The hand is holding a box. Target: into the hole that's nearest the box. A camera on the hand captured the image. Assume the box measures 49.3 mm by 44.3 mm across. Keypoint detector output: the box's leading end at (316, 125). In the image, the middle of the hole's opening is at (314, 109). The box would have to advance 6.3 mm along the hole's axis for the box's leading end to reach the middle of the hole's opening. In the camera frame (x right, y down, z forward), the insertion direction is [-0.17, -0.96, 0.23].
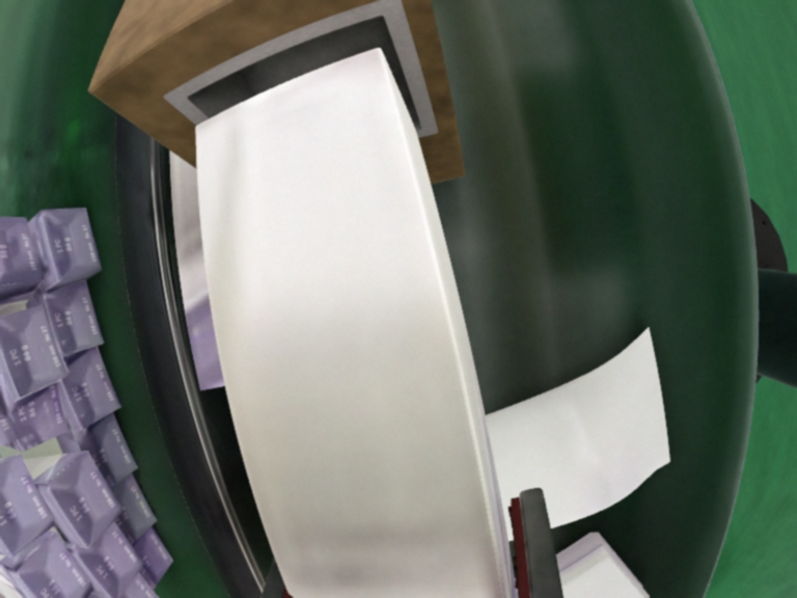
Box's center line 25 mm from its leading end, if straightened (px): (324, 203)

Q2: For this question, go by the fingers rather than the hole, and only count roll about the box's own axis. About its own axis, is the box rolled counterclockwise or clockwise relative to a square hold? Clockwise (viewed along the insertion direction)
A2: Clockwise
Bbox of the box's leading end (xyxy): [194, 46, 416, 179]
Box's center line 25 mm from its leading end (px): (330, 207)

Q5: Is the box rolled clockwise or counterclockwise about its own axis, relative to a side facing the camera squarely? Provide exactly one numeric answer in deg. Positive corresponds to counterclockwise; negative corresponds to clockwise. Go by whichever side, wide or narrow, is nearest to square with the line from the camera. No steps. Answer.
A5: 19

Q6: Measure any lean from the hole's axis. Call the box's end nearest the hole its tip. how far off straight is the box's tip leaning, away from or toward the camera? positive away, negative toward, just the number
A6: -7°

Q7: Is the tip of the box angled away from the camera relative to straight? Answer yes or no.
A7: no
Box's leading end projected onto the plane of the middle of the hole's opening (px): (314, 109)

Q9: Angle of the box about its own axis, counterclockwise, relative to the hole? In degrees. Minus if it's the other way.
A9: 1

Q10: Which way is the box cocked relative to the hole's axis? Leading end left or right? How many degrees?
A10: 3° left
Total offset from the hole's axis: 0.0002 m
